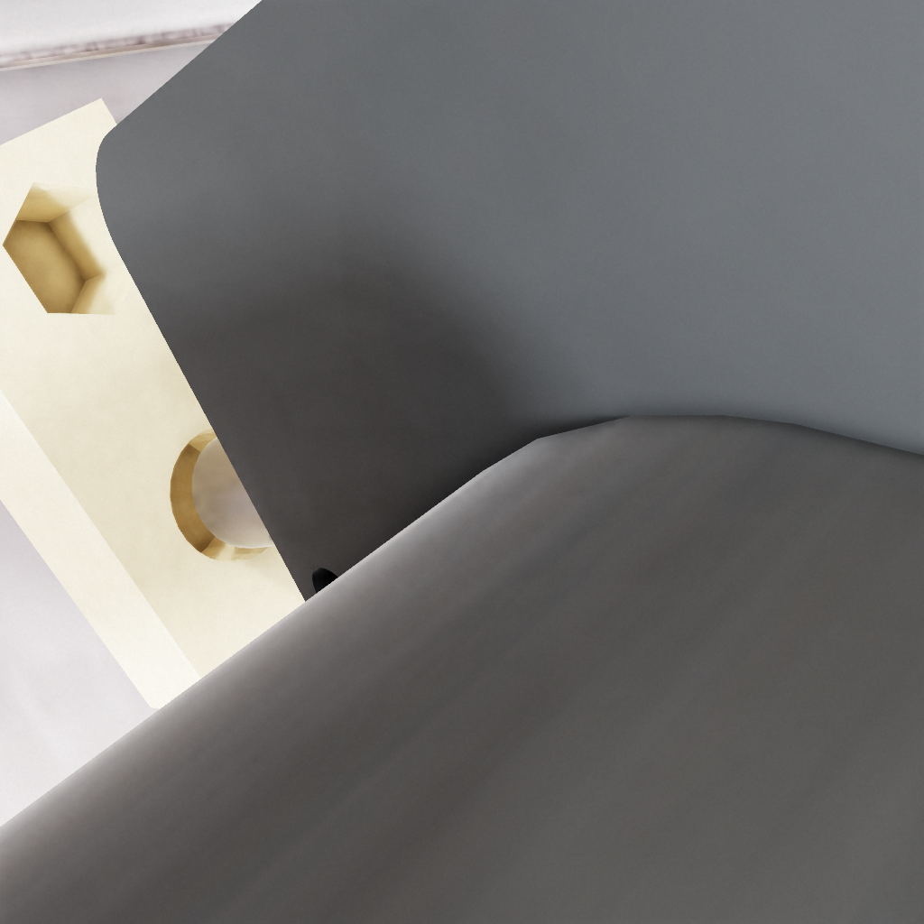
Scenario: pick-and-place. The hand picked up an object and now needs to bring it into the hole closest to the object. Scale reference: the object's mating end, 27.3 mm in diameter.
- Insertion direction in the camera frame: [-0.69, 0.09, 0.72]
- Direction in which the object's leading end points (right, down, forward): [-0.67, 0.14, 0.73]
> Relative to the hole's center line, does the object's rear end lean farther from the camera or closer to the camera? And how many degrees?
Closer, 1 deg
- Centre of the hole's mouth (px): [231, 493]
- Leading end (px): [241, 489]
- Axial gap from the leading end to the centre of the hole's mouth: 1.5 mm
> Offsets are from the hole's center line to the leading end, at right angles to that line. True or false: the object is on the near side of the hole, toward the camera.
False
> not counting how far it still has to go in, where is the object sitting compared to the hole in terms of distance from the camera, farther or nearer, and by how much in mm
farther, 1.7 mm
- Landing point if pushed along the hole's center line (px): [237, 490]
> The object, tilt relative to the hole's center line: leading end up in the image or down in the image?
Down
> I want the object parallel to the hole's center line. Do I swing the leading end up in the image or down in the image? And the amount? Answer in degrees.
Up, 3 deg
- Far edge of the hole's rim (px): [288, 486]
